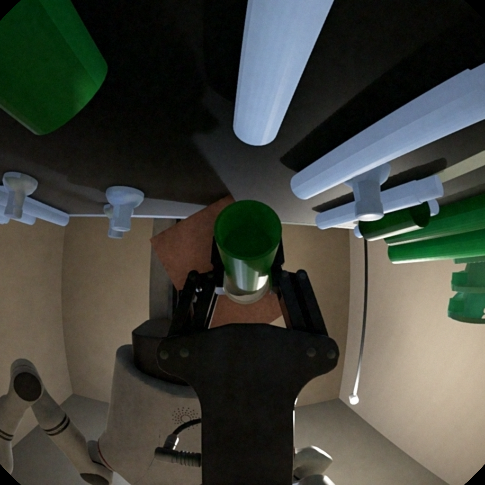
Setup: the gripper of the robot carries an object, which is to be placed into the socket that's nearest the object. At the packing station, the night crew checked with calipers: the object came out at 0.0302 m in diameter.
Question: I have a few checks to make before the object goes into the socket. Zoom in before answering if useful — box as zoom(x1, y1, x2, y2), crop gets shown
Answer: zoom(200, 200, 350, 350)
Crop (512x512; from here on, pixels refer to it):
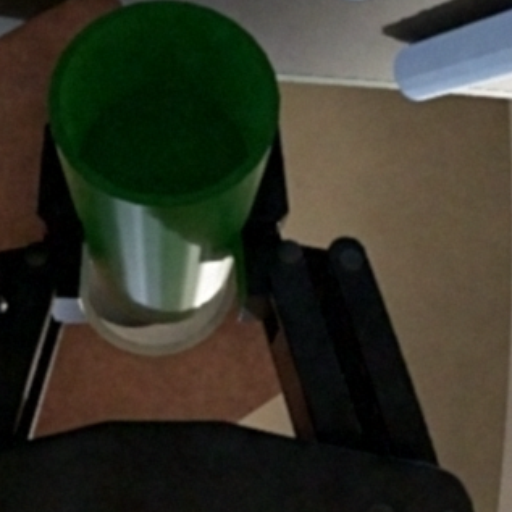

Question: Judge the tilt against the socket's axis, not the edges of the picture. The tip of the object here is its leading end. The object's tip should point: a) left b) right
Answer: a

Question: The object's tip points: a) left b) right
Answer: b

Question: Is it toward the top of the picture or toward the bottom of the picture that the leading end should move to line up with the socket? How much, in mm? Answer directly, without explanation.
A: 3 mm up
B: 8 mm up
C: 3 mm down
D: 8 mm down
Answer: C

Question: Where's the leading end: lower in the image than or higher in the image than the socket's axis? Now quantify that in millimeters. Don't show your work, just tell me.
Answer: 3 mm higher

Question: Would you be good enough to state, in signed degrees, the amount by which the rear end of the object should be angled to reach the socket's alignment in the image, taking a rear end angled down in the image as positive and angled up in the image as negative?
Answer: +16°

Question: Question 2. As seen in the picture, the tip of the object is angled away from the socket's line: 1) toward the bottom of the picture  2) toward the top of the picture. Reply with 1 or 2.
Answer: 1
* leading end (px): [162, 258]
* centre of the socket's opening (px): [156, 272]
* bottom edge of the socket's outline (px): [156, 345]
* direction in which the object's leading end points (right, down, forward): [0.02, 0.40, 0.92]

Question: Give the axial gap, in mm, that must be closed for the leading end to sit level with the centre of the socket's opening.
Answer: Unclear from nearly end-on: about 1 to 20 mm. A look from the side would settle it.
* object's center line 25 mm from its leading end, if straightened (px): [184, 260]
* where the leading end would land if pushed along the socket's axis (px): [156, 257]
